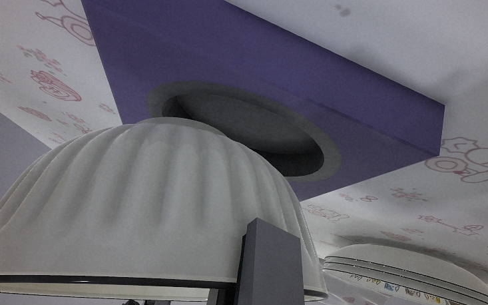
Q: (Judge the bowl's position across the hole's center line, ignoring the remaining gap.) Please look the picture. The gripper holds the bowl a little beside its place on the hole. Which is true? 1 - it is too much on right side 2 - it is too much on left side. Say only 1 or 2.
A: 2
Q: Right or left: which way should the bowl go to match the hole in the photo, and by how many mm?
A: Right, 27 mm
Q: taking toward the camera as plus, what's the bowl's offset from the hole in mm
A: +15 mm
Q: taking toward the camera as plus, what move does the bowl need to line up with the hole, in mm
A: -15 mm
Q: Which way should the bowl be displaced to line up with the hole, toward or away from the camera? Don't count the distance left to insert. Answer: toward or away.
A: away
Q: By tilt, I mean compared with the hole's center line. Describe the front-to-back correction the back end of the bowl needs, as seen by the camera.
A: Leaning away from the camera
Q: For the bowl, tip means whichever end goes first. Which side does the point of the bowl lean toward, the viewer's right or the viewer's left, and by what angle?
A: The viewer's left, 14°
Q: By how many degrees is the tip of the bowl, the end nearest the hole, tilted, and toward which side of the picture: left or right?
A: 14° to the left
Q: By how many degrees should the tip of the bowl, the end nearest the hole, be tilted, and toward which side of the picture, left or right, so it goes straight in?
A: 14° to the right
